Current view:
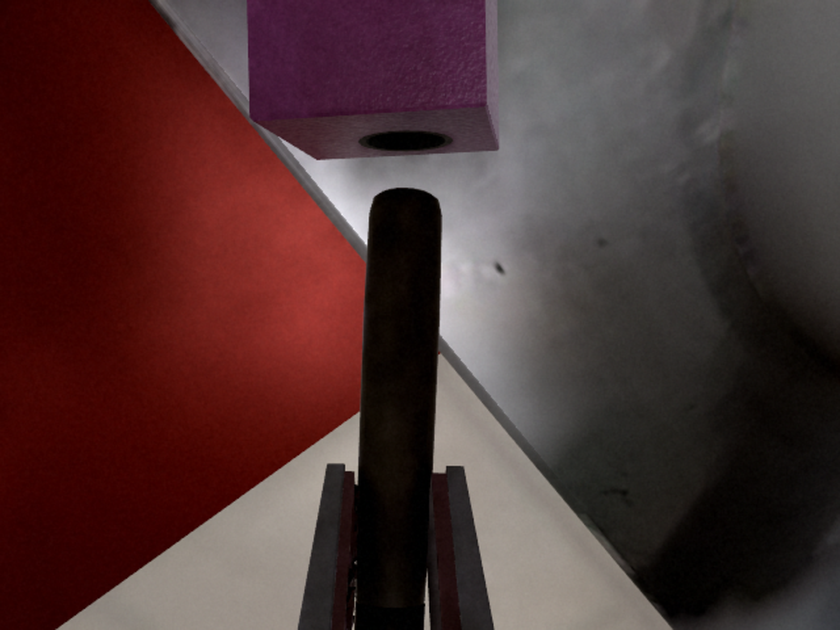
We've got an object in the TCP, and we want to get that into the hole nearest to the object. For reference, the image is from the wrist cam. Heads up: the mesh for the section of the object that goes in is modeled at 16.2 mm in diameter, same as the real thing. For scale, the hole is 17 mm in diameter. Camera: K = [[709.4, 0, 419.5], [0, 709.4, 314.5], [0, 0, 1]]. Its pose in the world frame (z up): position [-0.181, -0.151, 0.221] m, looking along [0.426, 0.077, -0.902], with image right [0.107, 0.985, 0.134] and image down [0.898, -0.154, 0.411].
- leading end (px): [406, 197]
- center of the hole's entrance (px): [405, 141]
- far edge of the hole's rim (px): [405, 150]
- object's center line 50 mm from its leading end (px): [397, 427]
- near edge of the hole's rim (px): [405, 132]
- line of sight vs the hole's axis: 78 degrees
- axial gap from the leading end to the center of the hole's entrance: 11.4 mm
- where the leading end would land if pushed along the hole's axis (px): [405, 144]

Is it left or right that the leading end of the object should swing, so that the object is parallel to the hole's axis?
left

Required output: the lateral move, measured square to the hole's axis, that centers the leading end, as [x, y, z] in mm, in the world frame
[-1.3, -0.1, 3.0]

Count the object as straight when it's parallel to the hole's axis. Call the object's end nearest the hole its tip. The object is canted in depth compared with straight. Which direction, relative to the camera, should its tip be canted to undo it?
Toward the camera

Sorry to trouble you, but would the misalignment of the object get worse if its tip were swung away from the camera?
Yes

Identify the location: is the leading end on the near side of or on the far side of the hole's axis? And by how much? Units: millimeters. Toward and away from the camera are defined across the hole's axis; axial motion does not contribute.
far side, 3.3 mm

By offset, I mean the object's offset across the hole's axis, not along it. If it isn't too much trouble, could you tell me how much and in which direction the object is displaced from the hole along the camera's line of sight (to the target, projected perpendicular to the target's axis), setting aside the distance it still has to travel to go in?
3.3 mm away from the camera

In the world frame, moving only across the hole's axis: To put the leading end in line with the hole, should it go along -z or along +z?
+z

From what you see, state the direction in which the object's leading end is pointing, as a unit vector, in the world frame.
[-0.81, 0.20, -0.55]
